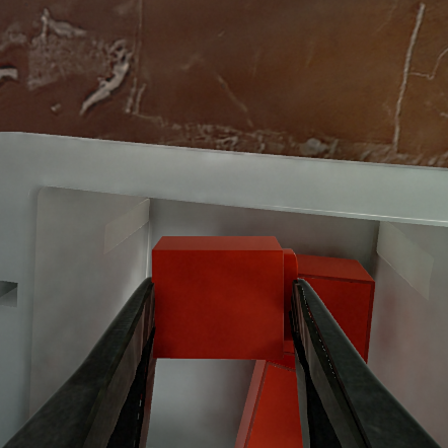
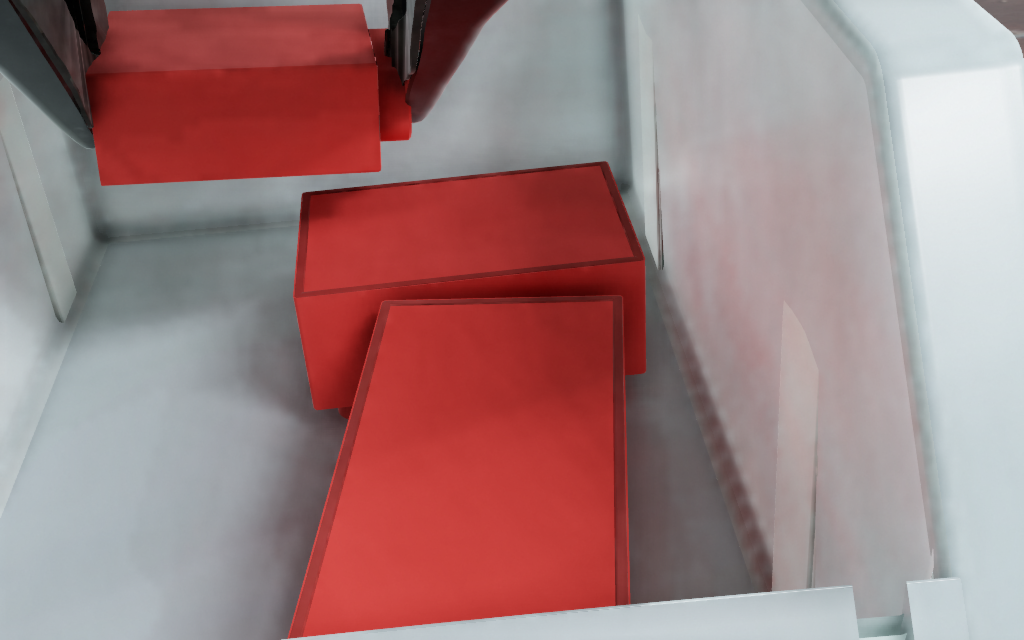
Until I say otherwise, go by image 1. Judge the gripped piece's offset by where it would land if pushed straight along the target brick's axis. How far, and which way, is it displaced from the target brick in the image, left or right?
28.8 mm left

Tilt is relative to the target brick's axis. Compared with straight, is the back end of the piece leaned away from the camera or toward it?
Toward the camera

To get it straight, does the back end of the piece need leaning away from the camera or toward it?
Away from the camera

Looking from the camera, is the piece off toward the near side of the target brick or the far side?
Near side

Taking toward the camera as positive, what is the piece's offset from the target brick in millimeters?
17.9 mm

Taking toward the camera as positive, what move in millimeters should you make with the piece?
-17.9 mm

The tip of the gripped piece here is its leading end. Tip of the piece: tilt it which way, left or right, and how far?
5.1° to the right

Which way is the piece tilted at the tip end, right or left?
Left

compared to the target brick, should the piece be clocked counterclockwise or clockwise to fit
clockwise

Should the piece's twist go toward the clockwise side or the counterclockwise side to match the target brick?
clockwise

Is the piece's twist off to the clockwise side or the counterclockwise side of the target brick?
counterclockwise
